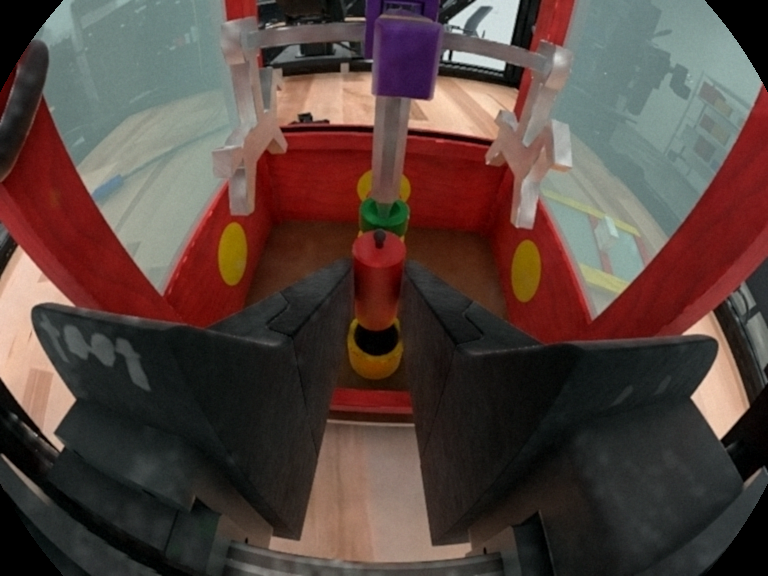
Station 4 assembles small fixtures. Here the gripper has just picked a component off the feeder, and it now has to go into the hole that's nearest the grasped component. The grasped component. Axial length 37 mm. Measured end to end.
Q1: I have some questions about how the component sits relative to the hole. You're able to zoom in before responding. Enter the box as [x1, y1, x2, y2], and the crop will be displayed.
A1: [250, 200, 450, 400]
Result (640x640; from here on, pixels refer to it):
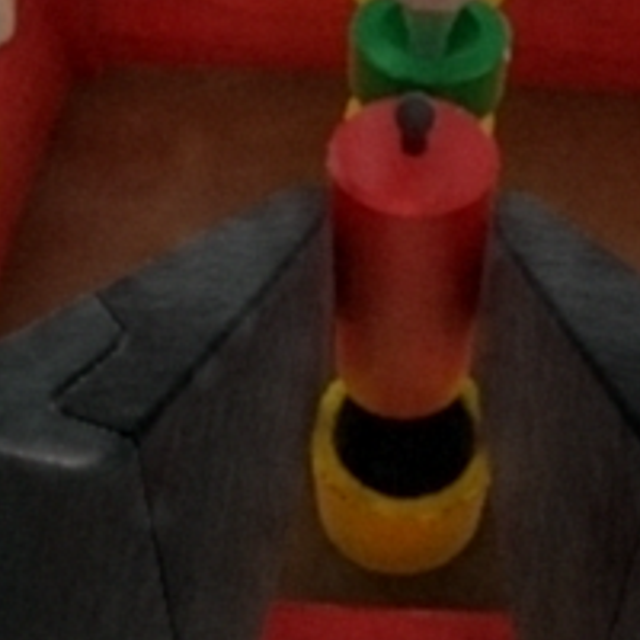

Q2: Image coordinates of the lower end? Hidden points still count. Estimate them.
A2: x=402, y=365

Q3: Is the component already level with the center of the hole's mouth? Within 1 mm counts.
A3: no

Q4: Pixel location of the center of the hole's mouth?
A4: x=404, y=433

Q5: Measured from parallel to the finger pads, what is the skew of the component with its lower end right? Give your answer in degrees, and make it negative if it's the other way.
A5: 0

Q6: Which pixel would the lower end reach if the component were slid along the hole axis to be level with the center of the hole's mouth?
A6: x=401, y=379

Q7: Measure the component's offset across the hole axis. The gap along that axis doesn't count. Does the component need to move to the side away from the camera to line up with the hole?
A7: No

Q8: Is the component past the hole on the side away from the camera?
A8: Yes

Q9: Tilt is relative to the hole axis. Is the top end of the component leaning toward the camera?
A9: No

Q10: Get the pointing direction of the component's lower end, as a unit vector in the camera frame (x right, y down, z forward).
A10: [-0.05, 0.62, 0.78]

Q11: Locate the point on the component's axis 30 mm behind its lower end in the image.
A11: x=412, y=164
